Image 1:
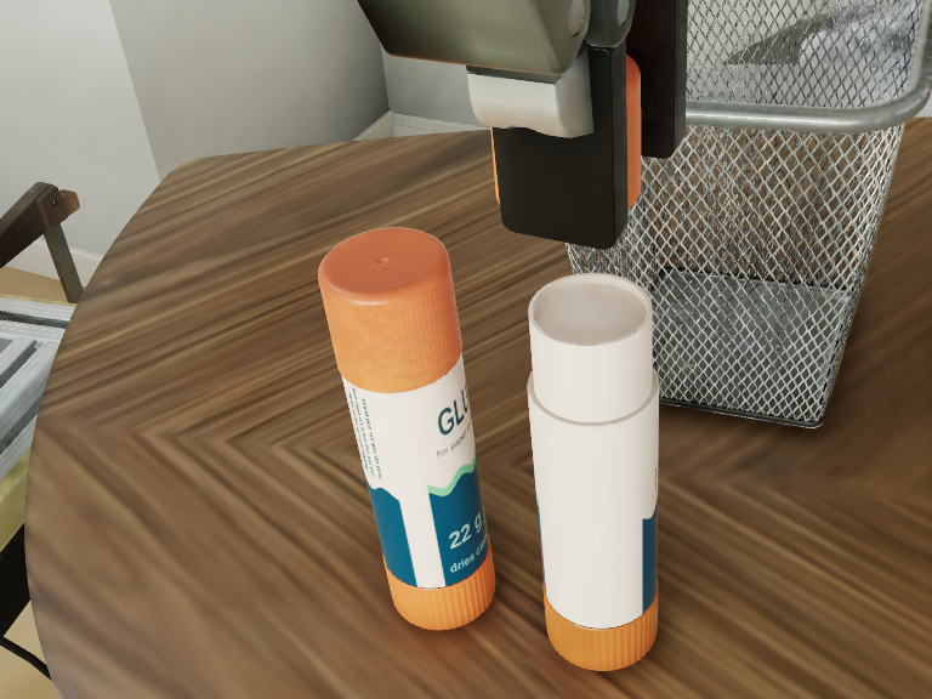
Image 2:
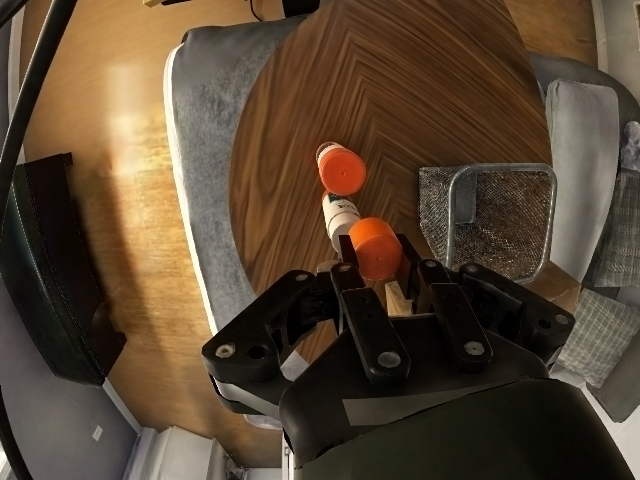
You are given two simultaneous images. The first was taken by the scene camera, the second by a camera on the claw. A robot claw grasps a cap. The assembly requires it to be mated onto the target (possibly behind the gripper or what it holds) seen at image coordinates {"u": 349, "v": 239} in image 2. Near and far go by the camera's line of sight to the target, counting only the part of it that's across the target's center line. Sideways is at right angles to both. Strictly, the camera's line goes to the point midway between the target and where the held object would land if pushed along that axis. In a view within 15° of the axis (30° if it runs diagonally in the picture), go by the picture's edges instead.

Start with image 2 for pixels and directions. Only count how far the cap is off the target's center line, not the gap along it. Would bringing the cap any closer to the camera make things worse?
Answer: Yes
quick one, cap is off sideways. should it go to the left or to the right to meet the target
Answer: to the left
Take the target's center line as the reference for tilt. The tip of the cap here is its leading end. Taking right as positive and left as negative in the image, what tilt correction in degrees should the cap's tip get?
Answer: -2°
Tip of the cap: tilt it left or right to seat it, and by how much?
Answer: Left by 2°
